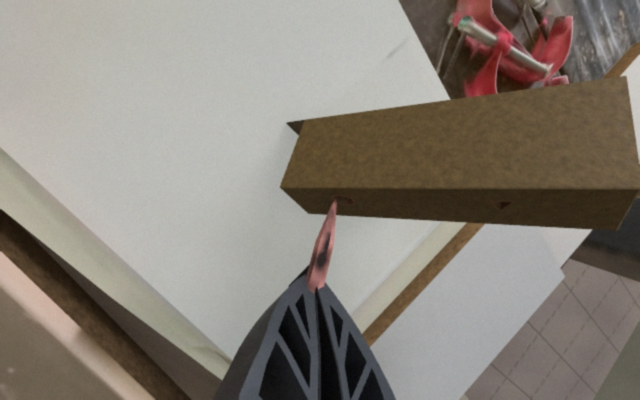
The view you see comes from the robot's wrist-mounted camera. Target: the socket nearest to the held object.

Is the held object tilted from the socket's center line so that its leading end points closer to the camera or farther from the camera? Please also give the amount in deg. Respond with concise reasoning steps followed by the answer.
Leading end at [335, 198]
30 mm back along its center line: [318, 267]
If it were straight, that would be at [315, 267]
The difference has a component of 0.2 px closer to the camera
At about 0.54 px/mm, that's 0.2 / 0.54 = 0.4 mm
Its rear end leans asin(0.4 / 30) = 1° that way, so its leading end points farther from the camera
Final answer: 1 degree farther

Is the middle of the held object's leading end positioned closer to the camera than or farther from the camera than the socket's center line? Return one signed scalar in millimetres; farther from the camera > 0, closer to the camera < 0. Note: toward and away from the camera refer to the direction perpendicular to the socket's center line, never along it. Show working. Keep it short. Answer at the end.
Leading end at [335, 198], socket at [343, 200]
Gap along the axis ≈ 1.8 mm
Pushed straight in, it lands at [337, 194]
Its miss has a component of 4.2 px closer to the camera
Scale that way ≈ 0.99 px/mm
Offset = 4.2 / 0.99 = 4.2 mm
Final answer: -4.2

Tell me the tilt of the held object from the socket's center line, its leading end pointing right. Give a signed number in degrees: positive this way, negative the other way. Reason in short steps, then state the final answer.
Leading end at [335, 198]
30 mm back along its center line: [318, 267]
If it were straight, that would be at [315, 267]
The difference has a component of 2.5 px right
At about 2.65 px/mm, that's 2.5 / 2.65 = 0.9 mm
Its rear end leans asin(0.9 / 30) = 2° that way, so its leading end points left
Final answer: -2
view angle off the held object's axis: 65 degrees
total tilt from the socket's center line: 2 degrees
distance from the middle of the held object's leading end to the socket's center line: 5.4 mm
